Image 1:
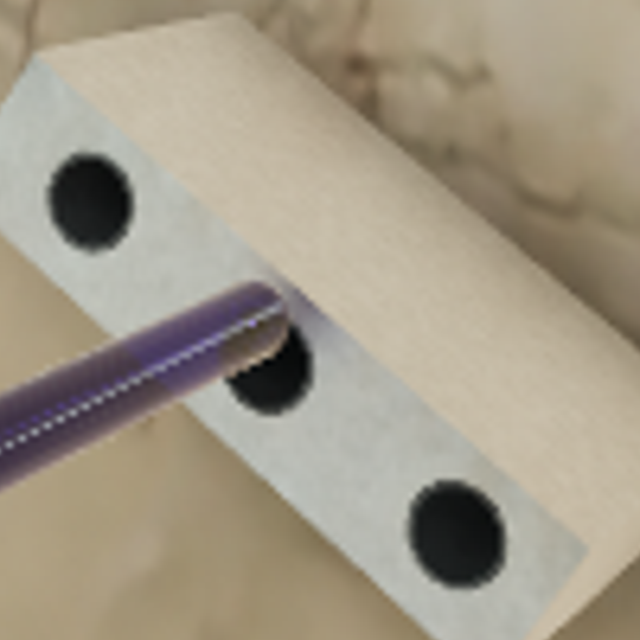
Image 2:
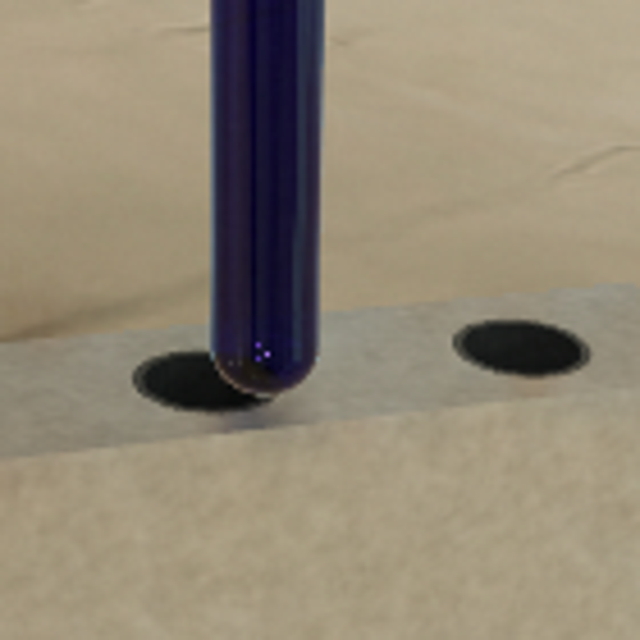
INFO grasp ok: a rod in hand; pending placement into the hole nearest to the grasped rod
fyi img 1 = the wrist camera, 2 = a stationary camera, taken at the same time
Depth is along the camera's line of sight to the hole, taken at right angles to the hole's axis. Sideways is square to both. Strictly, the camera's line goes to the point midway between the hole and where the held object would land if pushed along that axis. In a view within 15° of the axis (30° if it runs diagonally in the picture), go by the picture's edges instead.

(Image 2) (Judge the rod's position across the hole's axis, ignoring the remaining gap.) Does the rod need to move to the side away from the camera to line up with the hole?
Yes
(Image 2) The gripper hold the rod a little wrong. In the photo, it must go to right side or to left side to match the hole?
Left side
